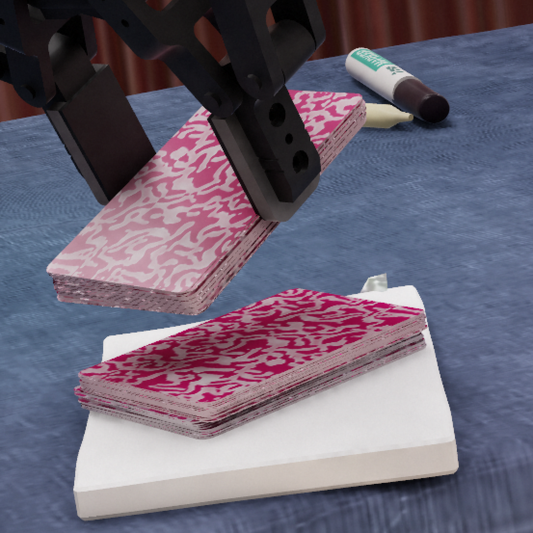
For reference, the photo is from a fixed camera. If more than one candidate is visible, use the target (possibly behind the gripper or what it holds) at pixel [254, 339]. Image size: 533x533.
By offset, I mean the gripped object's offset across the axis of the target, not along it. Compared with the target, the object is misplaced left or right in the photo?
Left

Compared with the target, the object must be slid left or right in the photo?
Right

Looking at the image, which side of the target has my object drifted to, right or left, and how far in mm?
Left, 6.2 mm

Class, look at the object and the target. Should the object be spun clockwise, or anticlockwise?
clockwise

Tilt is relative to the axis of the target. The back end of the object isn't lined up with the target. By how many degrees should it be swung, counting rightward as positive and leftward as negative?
+17°

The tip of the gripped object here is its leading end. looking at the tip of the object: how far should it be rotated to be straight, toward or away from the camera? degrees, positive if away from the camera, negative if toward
-18°

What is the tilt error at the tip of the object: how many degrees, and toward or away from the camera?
18° away from the camera

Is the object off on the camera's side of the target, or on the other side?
the other side

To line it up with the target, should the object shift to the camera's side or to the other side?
the camera's side
